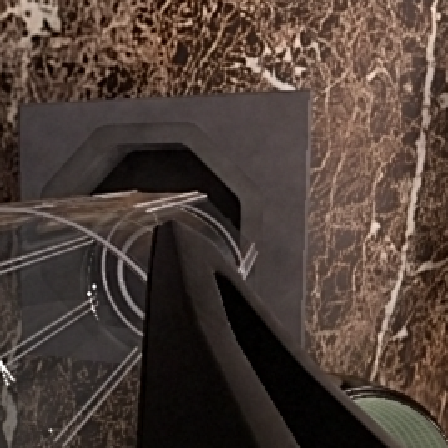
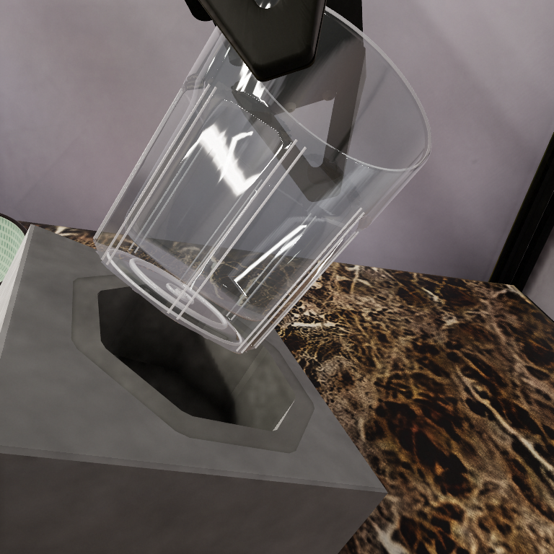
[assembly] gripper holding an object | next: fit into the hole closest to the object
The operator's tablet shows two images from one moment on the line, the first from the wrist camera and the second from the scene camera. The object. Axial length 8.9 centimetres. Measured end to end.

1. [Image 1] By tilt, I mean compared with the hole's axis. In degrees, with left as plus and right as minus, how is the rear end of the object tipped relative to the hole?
+9°
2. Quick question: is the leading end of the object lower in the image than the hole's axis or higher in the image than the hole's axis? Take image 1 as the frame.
lower
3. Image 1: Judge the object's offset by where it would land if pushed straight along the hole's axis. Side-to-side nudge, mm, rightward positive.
-12 mm
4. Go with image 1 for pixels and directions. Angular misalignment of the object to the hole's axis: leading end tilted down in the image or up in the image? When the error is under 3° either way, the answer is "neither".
up
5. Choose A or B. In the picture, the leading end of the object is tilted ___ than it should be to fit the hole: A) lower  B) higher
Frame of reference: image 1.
B
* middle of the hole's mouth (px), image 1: (143, 237)
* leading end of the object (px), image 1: (169, 276)
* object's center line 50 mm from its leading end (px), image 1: (108, 327)
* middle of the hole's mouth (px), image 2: (202, 347)
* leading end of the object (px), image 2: (177, 297)
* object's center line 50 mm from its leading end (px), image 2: (261, 183)
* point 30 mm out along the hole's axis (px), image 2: (248, 275)
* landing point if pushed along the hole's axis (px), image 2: (165, 316)
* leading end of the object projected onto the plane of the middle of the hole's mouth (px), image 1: (173, 272)
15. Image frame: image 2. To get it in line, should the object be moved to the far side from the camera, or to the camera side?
To the camera side, 6 mm.
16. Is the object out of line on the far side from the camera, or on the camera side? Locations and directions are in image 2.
On the far side from the camera, 6 mm.
